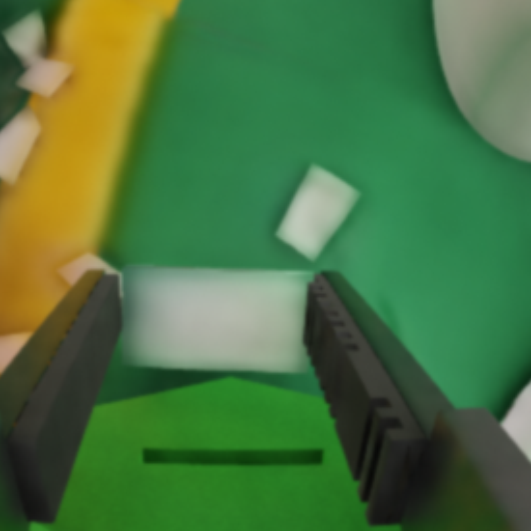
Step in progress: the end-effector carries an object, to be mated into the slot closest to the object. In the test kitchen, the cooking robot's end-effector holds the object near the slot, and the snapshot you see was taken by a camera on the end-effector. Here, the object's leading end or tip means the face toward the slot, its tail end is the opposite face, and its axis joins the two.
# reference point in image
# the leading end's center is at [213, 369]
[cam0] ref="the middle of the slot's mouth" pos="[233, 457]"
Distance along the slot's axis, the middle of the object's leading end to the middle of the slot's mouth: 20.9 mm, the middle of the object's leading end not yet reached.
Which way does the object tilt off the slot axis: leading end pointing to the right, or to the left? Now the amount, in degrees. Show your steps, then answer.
Leading end at [213, 369]
20 mm back along its center line: [212, 271]
If it were straight, that would be at [213, 271]
The difference has a component of 0.2 px to the left
At about 5.29 px/mm, that's 0.2 / 5.29 = 0.0 mm
Its tail end leans asin(0.0 / 20) = 0° that way
=> 0 degrees
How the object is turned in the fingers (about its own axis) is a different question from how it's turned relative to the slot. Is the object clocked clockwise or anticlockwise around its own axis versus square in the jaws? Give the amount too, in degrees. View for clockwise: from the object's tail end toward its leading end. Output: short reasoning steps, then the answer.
Across its leading end, its midline runs from [124, 362] to [307, 376]
Square in the fingers, that would run from [120, 369] to [305, 368]
So it's rolled about 11° clockwise
=> 11 degrees clockwise
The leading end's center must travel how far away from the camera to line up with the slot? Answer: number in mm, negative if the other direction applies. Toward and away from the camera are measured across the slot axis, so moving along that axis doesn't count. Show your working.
Leading end at [213, 369], slot at [233, 457]
Gap along the axis ≈ 20.9 mm
Pushed straight in, it lands at [213, 457]
Its miss has a component of 0.8 px nearer to the camera
Scale that way ≈ 2.4 px/mm
Offset = 0.8 / 2.4 = 0.3 mm
=> 0.3
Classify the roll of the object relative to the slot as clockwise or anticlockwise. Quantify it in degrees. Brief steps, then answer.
Across its leading end, its midline runs from [124, 362] to [307, 376]
Matched to the slot, that would run from [120, 368] to [306, 369]
So it's rolled about 10° clockwise
=> 10 degrees clockwise
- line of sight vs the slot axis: 58 degrees
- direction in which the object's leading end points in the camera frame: [0.01, 0.93, 0.36]
